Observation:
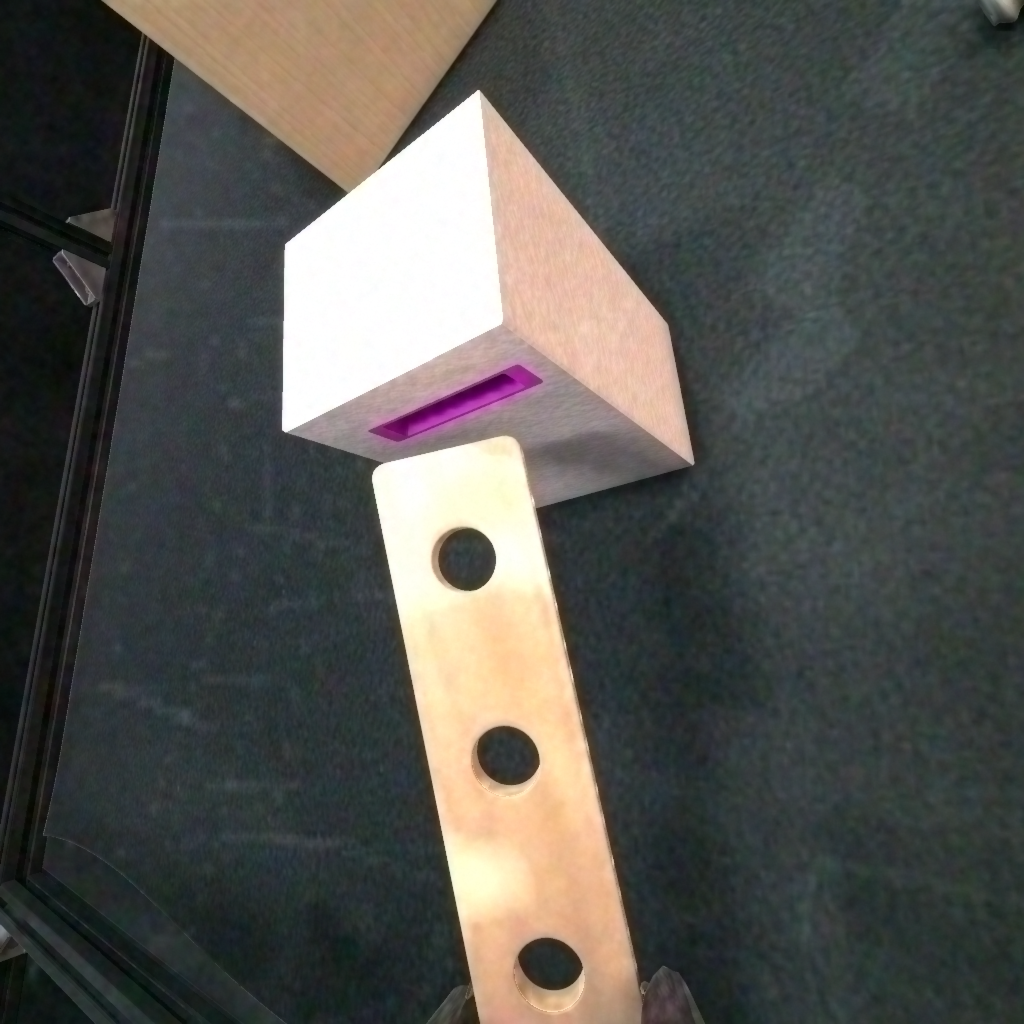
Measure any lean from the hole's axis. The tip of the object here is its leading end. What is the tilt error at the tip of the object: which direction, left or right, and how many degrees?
Left, 8°
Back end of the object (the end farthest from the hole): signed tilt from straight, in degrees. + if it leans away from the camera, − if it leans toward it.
9°
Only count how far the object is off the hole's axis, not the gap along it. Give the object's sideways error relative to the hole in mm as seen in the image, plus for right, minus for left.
-1.7 mm
